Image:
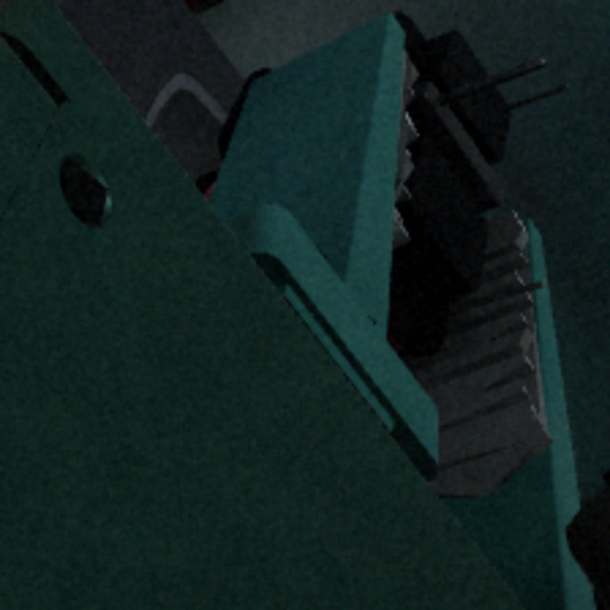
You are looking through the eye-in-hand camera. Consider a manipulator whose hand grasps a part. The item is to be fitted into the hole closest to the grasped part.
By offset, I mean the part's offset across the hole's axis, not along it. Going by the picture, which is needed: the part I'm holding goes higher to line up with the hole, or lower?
higher
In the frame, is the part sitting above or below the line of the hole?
Below
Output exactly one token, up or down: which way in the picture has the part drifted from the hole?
down
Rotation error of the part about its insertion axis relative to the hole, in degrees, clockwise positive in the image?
+1.6
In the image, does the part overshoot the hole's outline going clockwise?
Yes.
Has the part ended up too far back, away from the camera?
No
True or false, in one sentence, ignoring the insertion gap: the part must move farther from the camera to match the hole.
True, it must move farther from the camera.
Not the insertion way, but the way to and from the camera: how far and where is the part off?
3 mm too close to the camera
